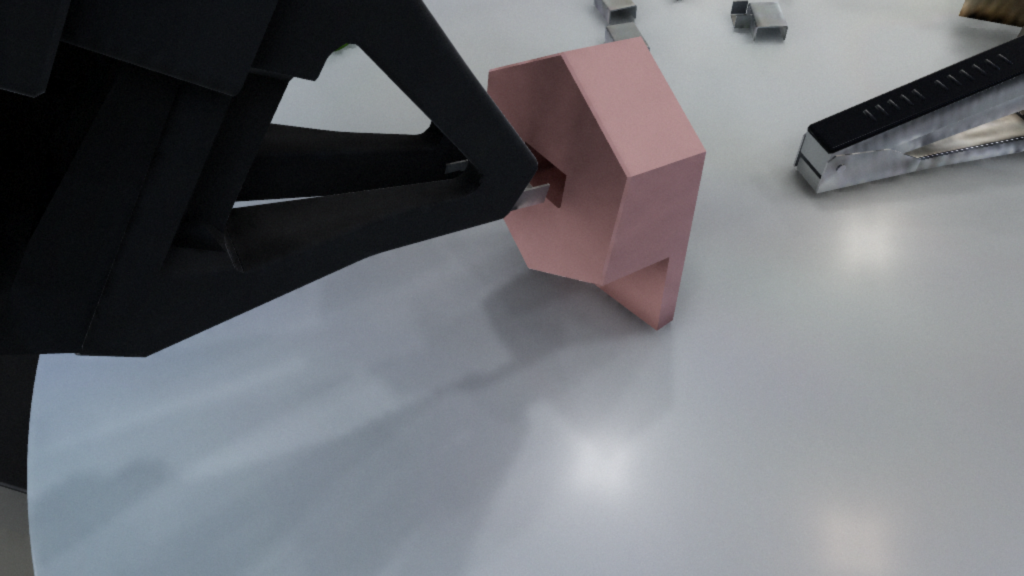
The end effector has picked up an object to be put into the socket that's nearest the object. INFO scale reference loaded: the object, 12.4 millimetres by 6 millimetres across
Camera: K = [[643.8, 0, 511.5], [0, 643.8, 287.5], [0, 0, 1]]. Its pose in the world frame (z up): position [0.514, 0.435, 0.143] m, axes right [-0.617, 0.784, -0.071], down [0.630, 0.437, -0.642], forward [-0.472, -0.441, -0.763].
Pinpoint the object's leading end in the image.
(532, 175)
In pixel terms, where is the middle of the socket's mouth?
(542, 175)
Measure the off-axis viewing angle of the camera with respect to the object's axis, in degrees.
59 deg
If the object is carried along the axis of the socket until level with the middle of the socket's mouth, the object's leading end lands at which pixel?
(541, 173)
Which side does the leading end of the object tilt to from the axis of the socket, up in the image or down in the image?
Down
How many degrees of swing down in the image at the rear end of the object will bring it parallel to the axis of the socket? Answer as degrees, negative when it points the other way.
+3
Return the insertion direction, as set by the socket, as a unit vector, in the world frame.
[-0.93, 0.29, -0.21]
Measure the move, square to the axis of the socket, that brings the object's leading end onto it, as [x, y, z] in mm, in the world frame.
[0.2, 0.4, -0.3]
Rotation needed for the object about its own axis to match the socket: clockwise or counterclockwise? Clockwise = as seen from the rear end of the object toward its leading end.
Counterclockwise
